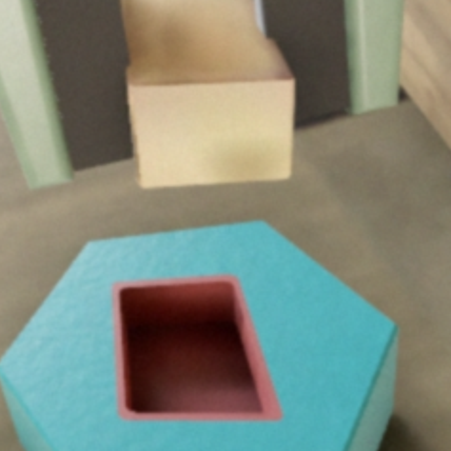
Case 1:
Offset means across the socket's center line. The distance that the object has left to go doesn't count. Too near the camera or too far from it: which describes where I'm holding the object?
Too far from it.

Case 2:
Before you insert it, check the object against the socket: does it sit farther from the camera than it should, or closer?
Farther

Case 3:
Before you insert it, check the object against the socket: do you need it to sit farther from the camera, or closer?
Closer

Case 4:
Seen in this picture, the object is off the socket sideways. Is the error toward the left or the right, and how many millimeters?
Toward the right, 4.3 mm
